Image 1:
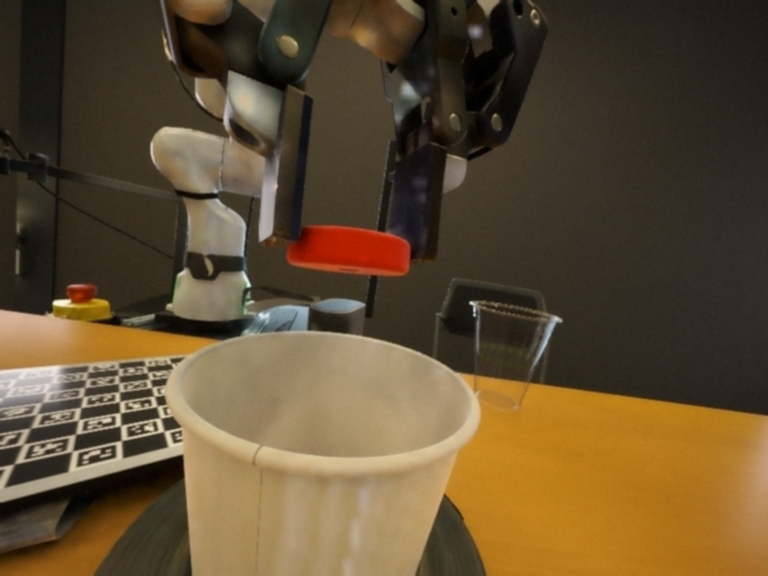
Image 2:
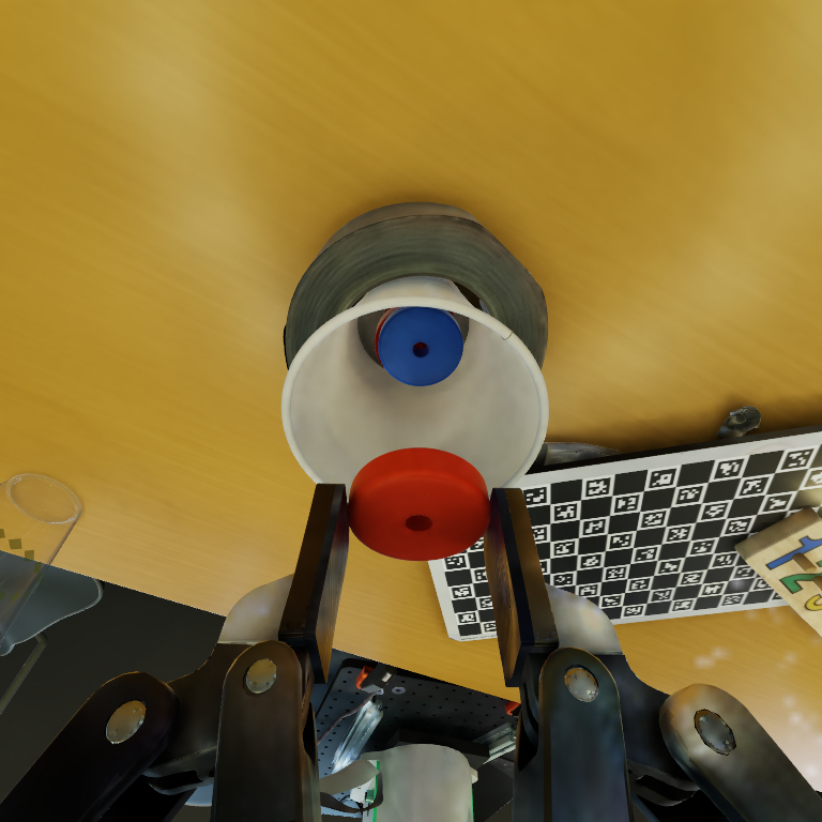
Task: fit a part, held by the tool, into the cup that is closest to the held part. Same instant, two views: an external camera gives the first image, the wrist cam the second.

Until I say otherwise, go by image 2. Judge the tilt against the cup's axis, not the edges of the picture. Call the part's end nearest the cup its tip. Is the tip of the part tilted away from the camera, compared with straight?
No
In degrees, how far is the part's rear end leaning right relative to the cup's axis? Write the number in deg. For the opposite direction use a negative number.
-0.6
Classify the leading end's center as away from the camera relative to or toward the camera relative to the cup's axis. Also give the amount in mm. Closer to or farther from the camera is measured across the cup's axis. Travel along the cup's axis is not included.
Away, 1 mm
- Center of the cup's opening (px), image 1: (336, 371)
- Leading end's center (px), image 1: (348, 270)
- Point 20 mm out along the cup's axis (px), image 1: (344, 310)
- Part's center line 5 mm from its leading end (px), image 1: (349, 254)
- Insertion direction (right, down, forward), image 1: [-0.15, 0.98, 0.11]
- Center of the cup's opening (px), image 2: (415, 426)
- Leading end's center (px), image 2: (418, 493)
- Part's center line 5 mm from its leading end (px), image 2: (418, 508)
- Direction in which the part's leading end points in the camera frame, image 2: [0.01, -0.63, 0.78]
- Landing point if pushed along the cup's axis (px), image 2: (417, 428)
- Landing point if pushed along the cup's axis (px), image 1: (334, 370)
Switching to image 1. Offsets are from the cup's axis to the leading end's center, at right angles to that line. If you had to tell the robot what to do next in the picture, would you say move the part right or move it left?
I'd say move it right.
